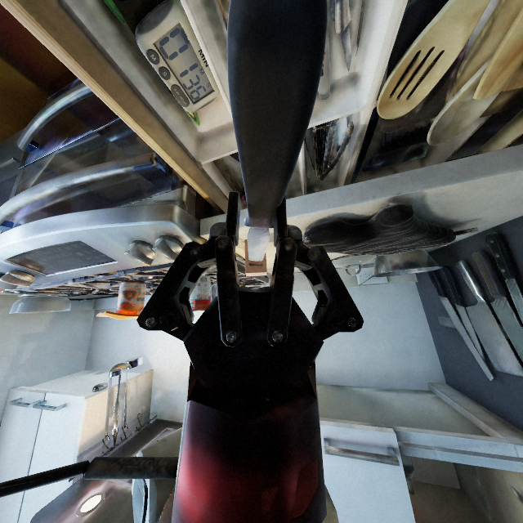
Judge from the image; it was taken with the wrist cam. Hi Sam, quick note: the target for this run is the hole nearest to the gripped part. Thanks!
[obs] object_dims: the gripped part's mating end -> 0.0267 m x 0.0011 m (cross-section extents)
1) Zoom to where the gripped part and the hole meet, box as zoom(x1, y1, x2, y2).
zoom(210, 200, 310, 300)
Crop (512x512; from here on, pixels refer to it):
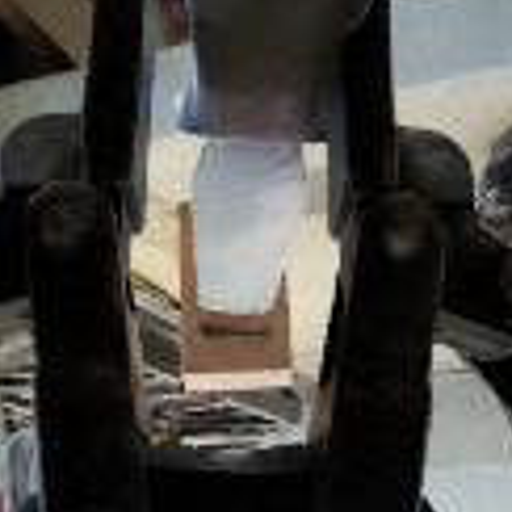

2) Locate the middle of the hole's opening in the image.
(234, 329)

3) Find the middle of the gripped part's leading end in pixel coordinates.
(235, 311)

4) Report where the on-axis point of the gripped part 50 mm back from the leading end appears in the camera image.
(238, 273)

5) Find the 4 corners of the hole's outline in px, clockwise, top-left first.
(197, 324), (270, 321), (271, 335), (197, 338)

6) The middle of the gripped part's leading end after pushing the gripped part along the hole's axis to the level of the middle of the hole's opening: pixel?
(235, 342)

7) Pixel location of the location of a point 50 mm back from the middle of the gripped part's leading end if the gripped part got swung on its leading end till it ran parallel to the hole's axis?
(236, 271)

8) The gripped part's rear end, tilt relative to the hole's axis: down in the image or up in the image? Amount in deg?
Down, 1 degree

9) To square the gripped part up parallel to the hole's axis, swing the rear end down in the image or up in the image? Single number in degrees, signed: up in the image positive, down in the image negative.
1

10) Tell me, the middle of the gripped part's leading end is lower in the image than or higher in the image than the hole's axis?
Lower

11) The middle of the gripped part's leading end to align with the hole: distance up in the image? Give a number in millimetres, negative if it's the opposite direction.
5.5
